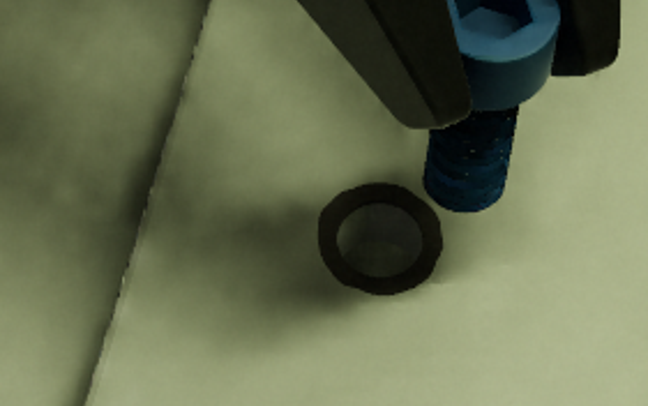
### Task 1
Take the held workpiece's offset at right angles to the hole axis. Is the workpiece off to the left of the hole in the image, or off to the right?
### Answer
It's off to the right.
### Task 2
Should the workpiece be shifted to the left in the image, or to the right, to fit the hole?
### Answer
It should be shifted to the left.
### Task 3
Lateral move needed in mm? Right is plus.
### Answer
-8.0 mm
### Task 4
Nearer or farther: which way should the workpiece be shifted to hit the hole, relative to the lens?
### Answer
Nearer
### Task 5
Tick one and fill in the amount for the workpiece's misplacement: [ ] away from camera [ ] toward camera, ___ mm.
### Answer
Away from camera, 1.0 mm
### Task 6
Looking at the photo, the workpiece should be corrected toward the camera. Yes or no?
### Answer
Yes
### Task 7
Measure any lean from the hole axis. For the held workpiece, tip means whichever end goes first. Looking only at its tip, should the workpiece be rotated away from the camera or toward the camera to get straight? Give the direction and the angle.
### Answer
Away from the camera, 10°
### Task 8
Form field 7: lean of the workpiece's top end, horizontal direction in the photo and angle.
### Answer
Right, 3°
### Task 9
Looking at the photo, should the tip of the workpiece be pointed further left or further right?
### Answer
It should be pointed further right.
